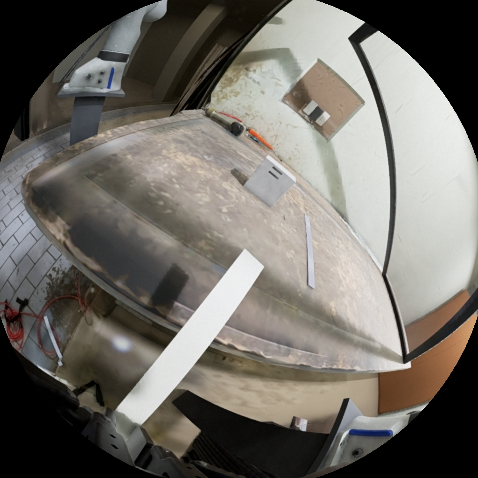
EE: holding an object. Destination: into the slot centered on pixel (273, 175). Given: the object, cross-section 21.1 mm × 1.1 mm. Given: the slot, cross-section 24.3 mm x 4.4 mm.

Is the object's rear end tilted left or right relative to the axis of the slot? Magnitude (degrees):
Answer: Left, 15°
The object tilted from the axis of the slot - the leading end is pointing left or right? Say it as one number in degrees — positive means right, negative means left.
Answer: +15
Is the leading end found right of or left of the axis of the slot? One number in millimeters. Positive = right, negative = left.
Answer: +8.6
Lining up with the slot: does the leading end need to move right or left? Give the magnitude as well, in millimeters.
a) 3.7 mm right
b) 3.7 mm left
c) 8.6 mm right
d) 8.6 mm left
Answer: d
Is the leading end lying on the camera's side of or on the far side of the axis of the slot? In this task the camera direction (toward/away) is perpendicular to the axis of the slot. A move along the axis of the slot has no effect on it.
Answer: Camera's side
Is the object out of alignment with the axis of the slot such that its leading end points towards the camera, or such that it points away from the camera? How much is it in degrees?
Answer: Towards, 15°
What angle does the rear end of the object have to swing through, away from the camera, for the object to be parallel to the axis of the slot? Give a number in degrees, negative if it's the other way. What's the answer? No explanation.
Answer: -15
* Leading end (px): (254, 257)
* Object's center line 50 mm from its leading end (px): (215, 312)
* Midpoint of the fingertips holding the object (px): (119, 428)
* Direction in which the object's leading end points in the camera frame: [0.54, -0.66, 0.53]
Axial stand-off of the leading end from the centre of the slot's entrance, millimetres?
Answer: Can't tell exactly at this size: roughly 231 to 268 mm. A closer look would help.
